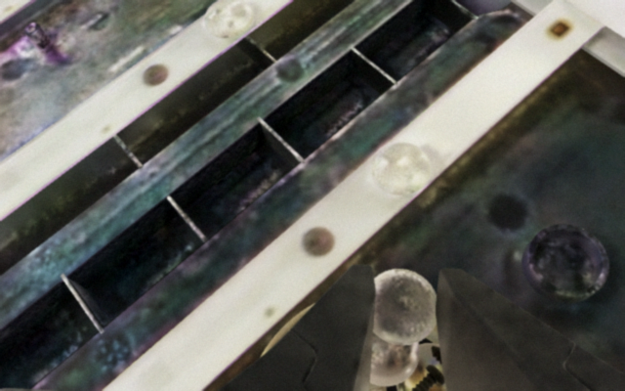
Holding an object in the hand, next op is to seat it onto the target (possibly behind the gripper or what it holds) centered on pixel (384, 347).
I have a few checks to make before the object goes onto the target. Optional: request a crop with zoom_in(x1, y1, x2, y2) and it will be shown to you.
zoom_in(340, 211, 520, 391)
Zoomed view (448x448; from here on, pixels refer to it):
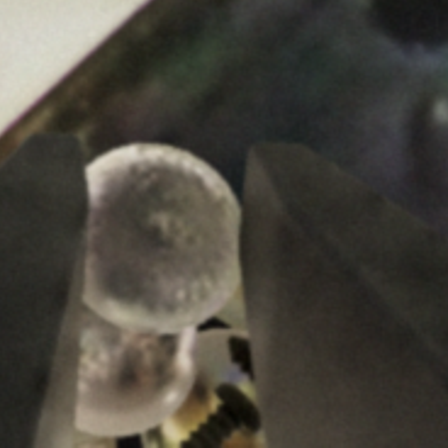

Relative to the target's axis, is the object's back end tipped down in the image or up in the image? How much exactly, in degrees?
3.8 degrees down

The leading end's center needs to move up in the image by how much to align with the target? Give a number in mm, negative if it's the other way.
-6.8

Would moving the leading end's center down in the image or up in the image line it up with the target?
Down

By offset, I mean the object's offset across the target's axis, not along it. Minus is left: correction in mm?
-3.4 mm

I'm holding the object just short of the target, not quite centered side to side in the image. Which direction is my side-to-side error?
Rightward.

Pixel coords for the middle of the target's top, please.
(111, 339)

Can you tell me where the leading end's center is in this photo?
(150, 238)

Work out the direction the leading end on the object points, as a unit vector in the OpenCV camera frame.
[0.02, 0.36, 0.93]

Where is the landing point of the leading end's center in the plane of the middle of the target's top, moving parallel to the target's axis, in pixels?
(145, 260)
